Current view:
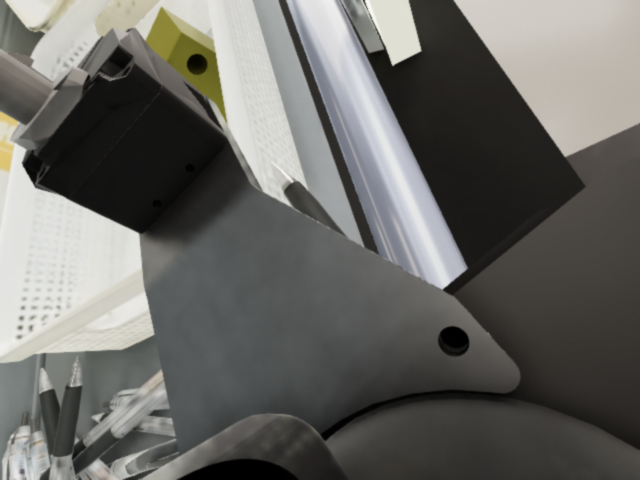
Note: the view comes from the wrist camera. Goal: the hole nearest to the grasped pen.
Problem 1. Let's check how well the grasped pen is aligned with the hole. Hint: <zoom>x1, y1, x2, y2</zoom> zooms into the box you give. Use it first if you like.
<zoom>150, 40, 370, 260</zoom>
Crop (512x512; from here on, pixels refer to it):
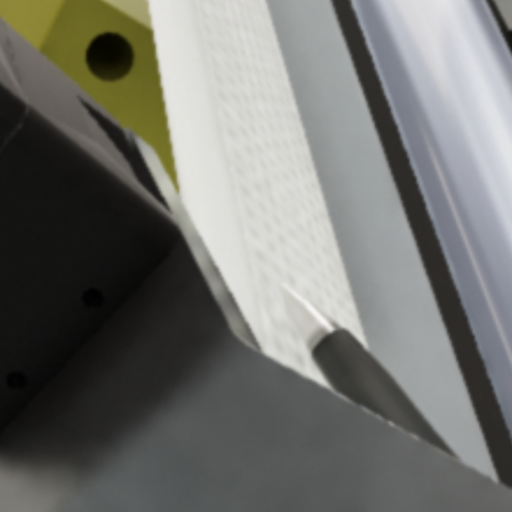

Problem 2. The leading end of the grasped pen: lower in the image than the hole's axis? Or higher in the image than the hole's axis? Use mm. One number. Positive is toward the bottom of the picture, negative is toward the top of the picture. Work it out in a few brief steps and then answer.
Leading end at (282, 286), hole at (110, 57)
Gap along the axis ≈ 94.2 mm
Pushed straight in, it lands at (117, 66)
Its miss has a component of 10.4 px toward the bottom of the picture
Scale that way ≈ 4.16 px/mm
Offset = 10.4 / 4.16 = 2.5 mm
=> 2.5

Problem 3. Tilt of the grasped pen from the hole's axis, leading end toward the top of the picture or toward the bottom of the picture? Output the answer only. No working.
Up

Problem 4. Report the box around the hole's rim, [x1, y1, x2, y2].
[85, 32, 134, 81]

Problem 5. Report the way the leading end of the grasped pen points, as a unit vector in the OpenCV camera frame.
[-0.59, -0.74, 0.32]

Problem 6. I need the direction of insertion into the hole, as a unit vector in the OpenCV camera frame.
[-0.50, -0.68, 0.53]

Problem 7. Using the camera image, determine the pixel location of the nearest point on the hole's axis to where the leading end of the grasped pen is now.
(275, 278)
